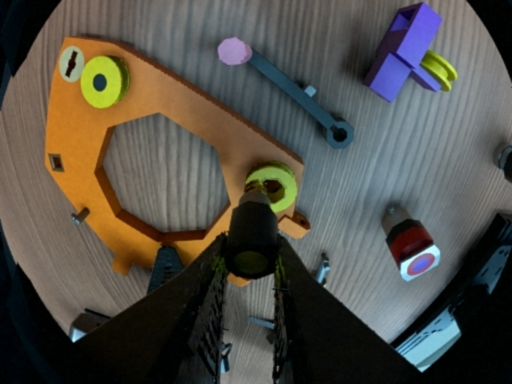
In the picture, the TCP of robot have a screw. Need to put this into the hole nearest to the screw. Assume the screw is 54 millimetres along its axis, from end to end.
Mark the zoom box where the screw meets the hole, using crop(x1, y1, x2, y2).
crop(180, 80, 340, 240)
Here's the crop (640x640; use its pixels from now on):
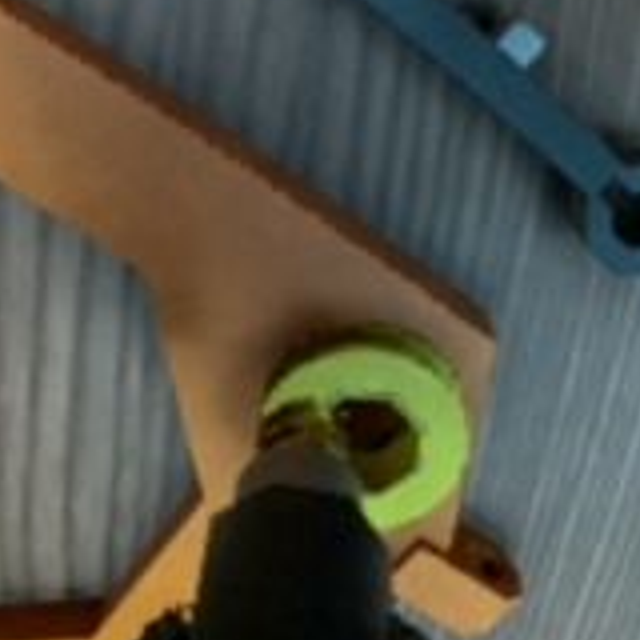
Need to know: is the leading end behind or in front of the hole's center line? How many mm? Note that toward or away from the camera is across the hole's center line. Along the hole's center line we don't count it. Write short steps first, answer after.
Leading end at [302, 431], hole at [362, 446]
Gap along the axis ≈ 18.0 mm
Pushed straight in, it lands at [308, 371]
Its miss has a component of 73.3 px toward the viewer
Scale that way ≈ 5.59 px/mm
Offset = 73.3 / 5.59 = 13.1 mm
So: In front, 13.1 mm
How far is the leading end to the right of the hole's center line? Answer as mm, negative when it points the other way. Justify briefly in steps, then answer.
Leading end at [302, 431], hole at [362, 446]
Gap along the axis ≈ 18.0 mm
Pushed straight in, it lands at [308, 371]
Its miss has a component of 56.7 px to the left
Scale that way ≈ 6.41 px/mm
Offset = 56.7 / 6.41 = 8.8 mm
So: -8.8
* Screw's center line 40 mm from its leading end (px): [289, 634]
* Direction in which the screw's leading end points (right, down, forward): [0.03, -0.54, 0.84]
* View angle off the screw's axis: 32°
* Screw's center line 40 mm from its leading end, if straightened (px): [285, 629]
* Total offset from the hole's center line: 15.8 mm
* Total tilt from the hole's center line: 1°
